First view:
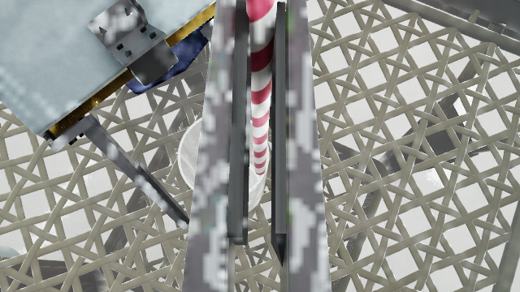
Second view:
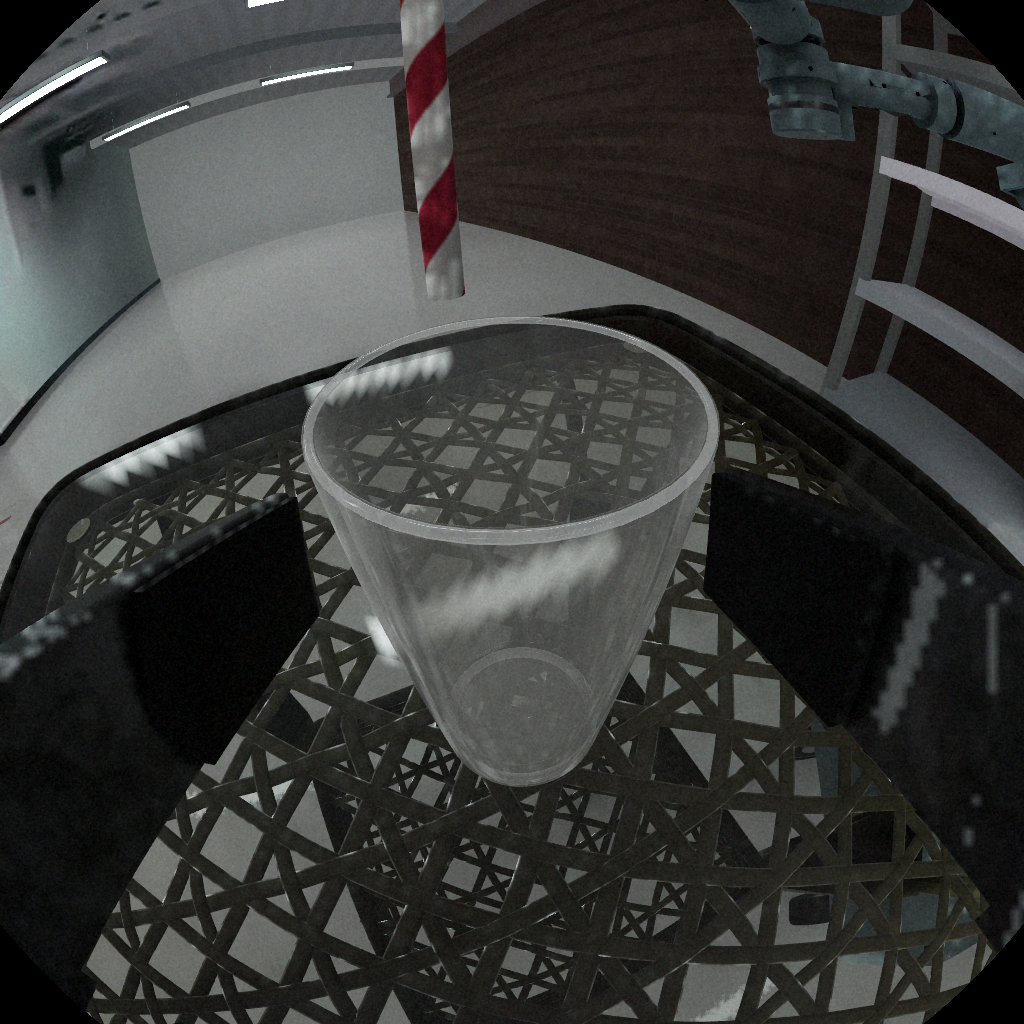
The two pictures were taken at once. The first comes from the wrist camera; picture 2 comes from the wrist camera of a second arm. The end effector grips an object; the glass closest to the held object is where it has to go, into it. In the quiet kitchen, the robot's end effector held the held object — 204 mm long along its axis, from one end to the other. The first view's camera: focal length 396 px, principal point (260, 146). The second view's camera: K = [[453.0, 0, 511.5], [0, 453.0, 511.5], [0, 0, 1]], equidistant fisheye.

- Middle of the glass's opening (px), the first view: (223, 154)
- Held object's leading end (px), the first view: (260, 169)
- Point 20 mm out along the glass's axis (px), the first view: (220, 146)
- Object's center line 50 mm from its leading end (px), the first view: (260, 147)
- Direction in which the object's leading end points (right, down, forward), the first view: [0.00, 0.28, 0.96]
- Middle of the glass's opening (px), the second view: (508, 383)
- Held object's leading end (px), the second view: (446, 295)
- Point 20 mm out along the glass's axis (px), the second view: (502, 239)
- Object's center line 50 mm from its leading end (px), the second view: (422, 20)
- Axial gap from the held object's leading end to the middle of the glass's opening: 6.5 mm
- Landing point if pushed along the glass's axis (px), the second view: (449, 328)
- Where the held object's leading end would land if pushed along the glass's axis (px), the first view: (260, 172)
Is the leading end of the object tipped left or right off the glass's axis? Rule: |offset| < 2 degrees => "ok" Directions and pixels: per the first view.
ok
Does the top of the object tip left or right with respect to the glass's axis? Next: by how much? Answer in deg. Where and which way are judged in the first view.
0 degrees
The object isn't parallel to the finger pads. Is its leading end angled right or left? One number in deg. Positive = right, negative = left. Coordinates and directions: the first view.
0
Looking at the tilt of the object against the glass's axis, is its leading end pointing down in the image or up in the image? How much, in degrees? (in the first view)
Down, 1 degree
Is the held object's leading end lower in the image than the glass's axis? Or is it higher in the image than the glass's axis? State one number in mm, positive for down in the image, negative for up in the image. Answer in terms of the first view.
11.2
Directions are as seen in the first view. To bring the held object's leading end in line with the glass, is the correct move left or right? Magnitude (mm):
Left, 23.0 mm
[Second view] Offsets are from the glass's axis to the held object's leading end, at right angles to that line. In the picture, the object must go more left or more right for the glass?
More right
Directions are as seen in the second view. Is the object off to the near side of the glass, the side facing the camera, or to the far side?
far
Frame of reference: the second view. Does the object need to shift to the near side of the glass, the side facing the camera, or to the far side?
near
